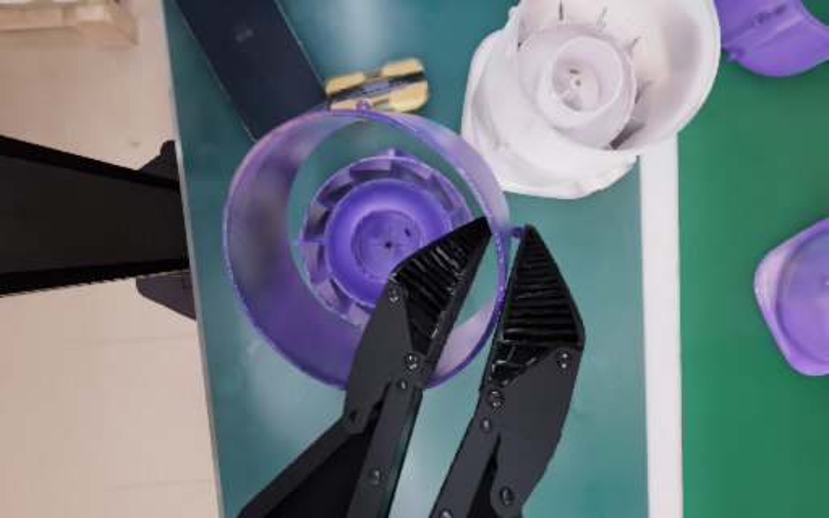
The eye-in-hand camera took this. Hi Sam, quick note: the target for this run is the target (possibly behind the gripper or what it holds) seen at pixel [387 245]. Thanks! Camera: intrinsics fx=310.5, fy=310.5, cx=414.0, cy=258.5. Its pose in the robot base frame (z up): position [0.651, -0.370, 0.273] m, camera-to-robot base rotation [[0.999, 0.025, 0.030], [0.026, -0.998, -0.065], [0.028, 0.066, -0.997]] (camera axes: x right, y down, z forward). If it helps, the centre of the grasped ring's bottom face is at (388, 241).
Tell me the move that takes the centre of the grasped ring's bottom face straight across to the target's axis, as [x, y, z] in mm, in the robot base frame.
[-2.5, -3.1, 0.0]
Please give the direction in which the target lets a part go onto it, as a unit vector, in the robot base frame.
[0.00, 0.00, -1.00]
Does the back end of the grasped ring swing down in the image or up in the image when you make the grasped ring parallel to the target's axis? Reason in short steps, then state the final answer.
Leading end at (388, 241)
30 mm back along its center line: (367, 258)
If it were straight, that would be at (384, 242)
The difference has a component of 17.0 px down in the image
At about 2.25 px/mm, that's 17.0 / 2.25 = 7.6 mm
Its back end leans asin(7.6 / 30) = 15° that way, so its leading end points up in the image
Answer: up
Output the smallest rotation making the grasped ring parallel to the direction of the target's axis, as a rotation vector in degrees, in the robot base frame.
[-15, 15, 0]
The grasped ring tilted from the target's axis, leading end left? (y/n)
no
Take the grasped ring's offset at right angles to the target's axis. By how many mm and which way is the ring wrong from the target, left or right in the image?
2.6 mm right
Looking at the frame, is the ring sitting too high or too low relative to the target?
Too high
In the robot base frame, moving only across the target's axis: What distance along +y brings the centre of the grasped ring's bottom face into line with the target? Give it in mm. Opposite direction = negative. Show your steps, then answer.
Move right ≈ -2.6 mm, along [1.00, 0.03, 0.00]
Move down in the image ≈ 3.0 mm, along [0.03, -1.00, 0.00]
y: -2.6 × 0.03 + 3.0 × -1.0 = -3.1 mm
Answer: -3.1
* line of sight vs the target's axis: 4°
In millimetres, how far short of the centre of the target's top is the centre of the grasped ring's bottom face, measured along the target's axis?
Hard to tell when looking along the axis: roughly 30 to 51 mm. A look from the side would help.
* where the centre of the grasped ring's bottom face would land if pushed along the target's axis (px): (391, 240)
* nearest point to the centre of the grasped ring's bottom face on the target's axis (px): (383, 247)
